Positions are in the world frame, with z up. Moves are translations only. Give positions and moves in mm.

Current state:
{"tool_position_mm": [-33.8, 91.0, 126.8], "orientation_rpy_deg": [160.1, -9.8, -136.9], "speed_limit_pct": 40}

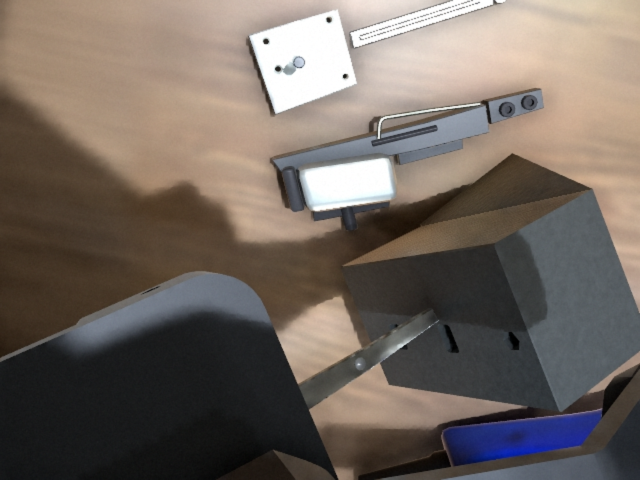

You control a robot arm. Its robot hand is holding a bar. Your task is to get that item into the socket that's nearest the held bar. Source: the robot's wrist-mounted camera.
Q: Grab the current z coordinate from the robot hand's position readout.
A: 126.8
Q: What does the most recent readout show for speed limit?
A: 40%
